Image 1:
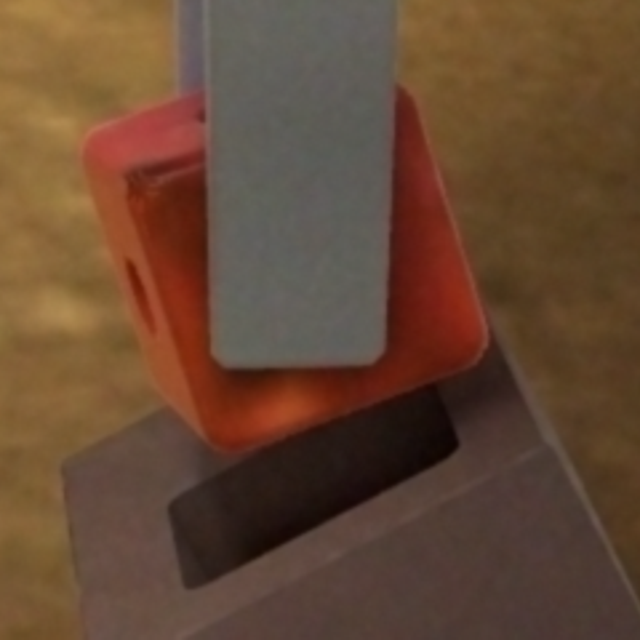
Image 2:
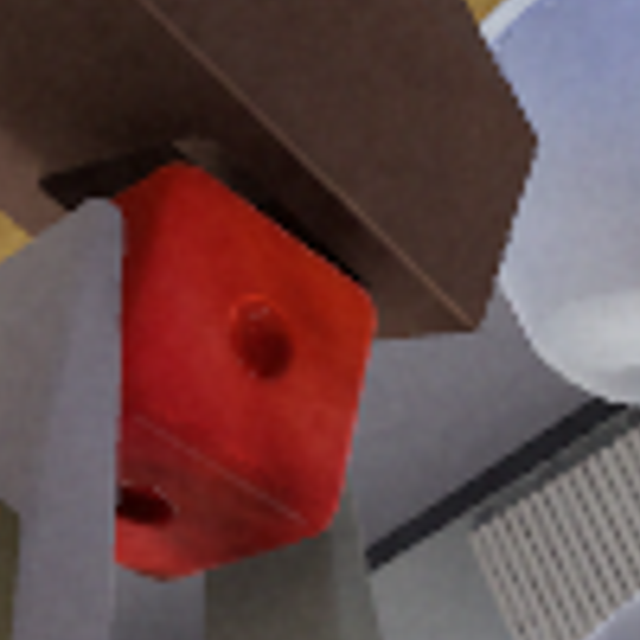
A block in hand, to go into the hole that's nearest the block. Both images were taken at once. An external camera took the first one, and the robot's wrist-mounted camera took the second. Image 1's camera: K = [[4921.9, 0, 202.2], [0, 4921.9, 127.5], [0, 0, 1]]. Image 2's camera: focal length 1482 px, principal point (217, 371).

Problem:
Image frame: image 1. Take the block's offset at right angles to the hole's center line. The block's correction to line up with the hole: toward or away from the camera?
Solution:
Toward

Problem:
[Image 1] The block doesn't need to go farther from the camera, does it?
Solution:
No, it doesn't.

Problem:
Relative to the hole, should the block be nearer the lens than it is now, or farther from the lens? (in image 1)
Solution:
Nearer

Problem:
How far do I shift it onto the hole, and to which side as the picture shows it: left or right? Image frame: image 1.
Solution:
6.7 mm to the left

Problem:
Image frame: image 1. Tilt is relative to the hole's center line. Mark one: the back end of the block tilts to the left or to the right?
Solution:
right
